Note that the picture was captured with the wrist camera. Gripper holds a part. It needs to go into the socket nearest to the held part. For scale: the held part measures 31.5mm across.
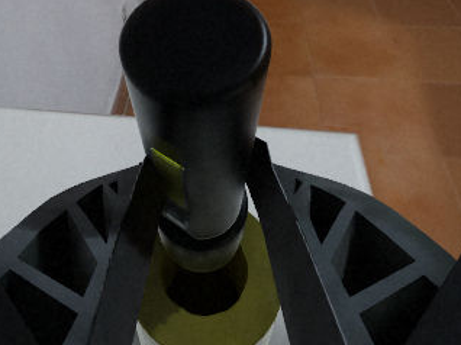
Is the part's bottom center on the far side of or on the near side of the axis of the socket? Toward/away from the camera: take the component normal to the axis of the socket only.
far side
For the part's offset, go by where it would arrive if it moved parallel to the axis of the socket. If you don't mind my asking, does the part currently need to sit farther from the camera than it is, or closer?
closer
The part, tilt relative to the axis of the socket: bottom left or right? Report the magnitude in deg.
1° right
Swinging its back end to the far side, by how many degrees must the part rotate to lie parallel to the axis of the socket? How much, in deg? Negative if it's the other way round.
12
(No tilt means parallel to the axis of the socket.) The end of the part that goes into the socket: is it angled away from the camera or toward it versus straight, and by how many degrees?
Away from the camera, 12°
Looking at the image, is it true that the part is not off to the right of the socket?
Yes
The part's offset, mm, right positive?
-1.0 mm
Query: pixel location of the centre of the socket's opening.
(203, 266)
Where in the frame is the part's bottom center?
(200, 229)
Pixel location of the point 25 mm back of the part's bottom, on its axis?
(200, 209)
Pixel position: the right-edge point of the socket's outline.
(247, 268)
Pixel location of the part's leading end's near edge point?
(200, 273)
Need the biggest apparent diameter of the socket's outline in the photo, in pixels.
94
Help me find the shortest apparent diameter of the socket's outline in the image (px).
87
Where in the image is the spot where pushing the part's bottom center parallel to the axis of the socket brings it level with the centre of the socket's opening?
(200, 236)
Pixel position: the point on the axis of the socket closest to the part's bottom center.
(203, 259)
